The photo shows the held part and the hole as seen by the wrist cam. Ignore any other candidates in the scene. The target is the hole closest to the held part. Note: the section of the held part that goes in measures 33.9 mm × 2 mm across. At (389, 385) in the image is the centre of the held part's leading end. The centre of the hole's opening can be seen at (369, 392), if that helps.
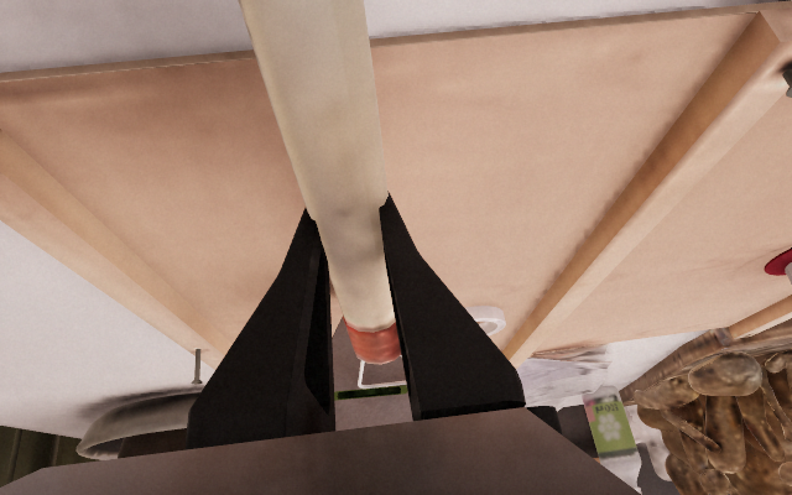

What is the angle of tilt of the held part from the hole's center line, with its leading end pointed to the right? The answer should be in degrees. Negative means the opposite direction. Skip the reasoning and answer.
2.6

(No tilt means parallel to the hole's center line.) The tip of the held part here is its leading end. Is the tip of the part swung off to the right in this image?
Yes.

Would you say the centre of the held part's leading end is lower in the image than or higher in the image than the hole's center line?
higher

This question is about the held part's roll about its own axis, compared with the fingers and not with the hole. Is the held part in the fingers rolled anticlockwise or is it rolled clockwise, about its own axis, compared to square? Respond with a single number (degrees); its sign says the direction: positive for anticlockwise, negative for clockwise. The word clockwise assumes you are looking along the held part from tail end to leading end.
-1.0

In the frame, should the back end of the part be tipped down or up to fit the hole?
down

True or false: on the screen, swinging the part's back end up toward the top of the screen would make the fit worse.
True

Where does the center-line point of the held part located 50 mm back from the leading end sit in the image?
(381, 348)

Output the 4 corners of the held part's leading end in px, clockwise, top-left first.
(362, 386), (415, 380), (415, 383), (362, 389)

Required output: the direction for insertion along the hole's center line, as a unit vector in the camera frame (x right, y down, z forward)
[0.02, 0.45, 0.90]

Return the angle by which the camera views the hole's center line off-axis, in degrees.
10.9°

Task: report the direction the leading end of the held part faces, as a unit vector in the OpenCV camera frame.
[0.06, 0.57, 0.82]

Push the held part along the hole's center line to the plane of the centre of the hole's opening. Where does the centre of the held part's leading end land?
(389, 387)
